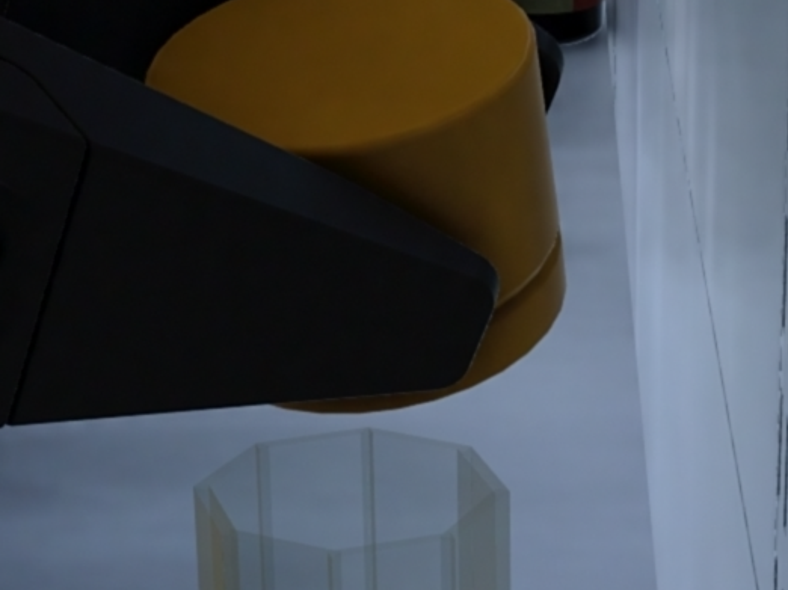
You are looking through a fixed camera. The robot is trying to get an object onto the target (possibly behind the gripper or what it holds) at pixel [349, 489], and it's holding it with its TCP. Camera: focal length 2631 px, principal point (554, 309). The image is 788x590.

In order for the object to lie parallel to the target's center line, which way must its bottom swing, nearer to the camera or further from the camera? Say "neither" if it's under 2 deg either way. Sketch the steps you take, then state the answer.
If it were straight, the object would be seen about 70° from end-on
It's seen about 58° from end-on
Its rear end leans 70 - 58 = 12° nearer to the camera, so its bottom points further from the camera
Answer: nearer
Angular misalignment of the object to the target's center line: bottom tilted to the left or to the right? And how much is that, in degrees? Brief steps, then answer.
Bottom at (378, 307)
20 mm back along its center line: (344, 108)
If it were straight, that would be at (372, 88)
The difference has a component of 28.3 px to the left
At about 11.81 px/mm, that's 28.3 / 11.81 = 2.4 mm
Its rear end leans asin(2.4 / 20) = 7° that way, so its bottom points to the right
Answer: right, 7 deg
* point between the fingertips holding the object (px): (517, 207)
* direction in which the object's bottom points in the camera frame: [0.10, 0.84, 0.54]
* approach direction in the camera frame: [0.00, 0.94, 0.35]
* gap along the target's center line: 17.3 mm
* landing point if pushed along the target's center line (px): (382, 486)
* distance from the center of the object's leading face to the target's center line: 3.0 mm
